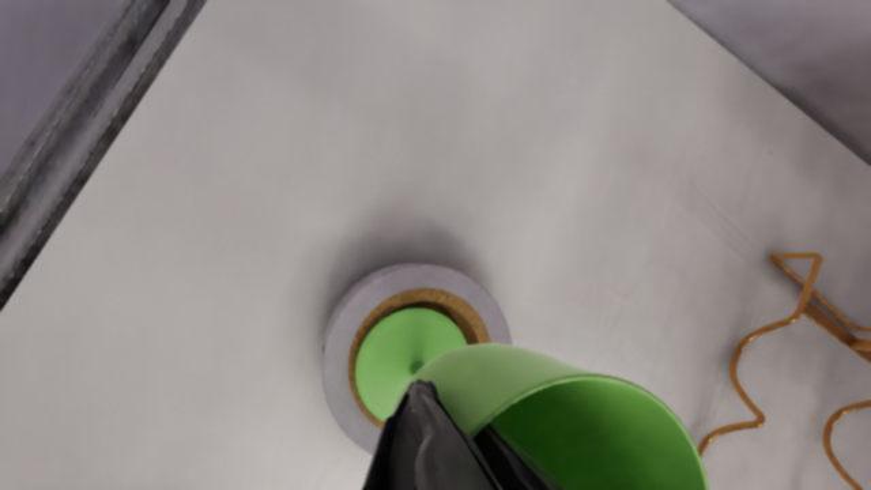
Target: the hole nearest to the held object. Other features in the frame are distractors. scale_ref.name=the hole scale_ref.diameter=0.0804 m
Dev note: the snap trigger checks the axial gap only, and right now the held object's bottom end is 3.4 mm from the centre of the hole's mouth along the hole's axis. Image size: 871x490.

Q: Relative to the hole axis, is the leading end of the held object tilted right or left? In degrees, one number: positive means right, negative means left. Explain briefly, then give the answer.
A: Leading end at [414, 366]
50 mm back along its center line: [437, 392]
If it were straight, that would be at [435, 391]
The difference has a component of 2.0 px right
At about 1.85 px/mm, that's 2.0 / 1.85 = 1.1 mm
Its back end leans asin(1.1 / 50) = 1° that way, so its leading end points left
So: -1
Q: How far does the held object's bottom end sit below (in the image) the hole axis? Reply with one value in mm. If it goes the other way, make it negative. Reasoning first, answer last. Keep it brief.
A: Leading end at [414, 366], hole at [424, 362]
Gap along the axis ≈ 3.4 mm
Pushed straight in, it lands at [413, 365]
Its miss has a component of 2.2 px down in the image
Scale that way ≈ 1.54 px/mm
Offset = 2.2 / 1.54 = 1.4 mm
So: 1.4
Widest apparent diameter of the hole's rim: 126 px
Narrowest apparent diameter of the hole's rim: 115 px
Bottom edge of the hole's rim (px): [423, 424]
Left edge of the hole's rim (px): [362, 366]
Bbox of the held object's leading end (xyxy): [355, 307, 469, 426]
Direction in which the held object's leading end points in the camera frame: [-0.29, 0.04, 0.96]
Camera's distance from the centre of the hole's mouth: 26.6 cm
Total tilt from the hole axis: 1 deg
